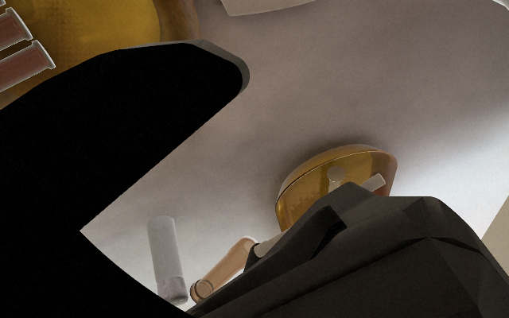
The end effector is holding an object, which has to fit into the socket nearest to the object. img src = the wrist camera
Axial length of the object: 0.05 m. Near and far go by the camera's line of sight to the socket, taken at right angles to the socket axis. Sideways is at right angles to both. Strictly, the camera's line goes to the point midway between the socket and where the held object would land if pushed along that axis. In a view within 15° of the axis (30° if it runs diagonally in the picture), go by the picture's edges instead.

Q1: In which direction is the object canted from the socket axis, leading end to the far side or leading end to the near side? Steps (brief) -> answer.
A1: If it were straight, the object would be seen about 44° from end-on
It's seen about 59° from end-on
Its rear end leans 59 - 44 = 15° to the far side, so its leading end points to the near side
Answer: near side

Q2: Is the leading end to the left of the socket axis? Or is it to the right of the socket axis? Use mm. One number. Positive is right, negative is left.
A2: 3.2

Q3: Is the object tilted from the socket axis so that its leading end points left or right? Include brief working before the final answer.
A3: Leading end at (257, 252)
50 mm back along its center line: (381, 178)
If it were straight, that would be at (346, 159)
The difference has a component of 40.8 px right
At about 3.58 px/mm, that's 40.8 / 3.58 = 11.4 mm
Its rear end leans asin(11.4 / 50) = 13° that way, so its leading end points left
Answer: left

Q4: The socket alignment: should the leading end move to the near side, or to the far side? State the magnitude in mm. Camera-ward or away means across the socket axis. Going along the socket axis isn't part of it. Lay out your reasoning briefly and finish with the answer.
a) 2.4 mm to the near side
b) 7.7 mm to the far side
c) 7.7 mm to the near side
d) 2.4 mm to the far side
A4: Leading end at (257, 252), socket at (249, 247)
Gap along the axis ≈ 3.3 mm
Pushed straight in, it lands at (252, 257)
Its miss has a component of 4.9 px to the near side
Scale that way ≈ 2.05 px/mm
Offset = 4.9 / 2.05 = 2.4 mm
Answer: d
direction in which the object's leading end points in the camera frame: [-0.74, 0.54, 0.40]
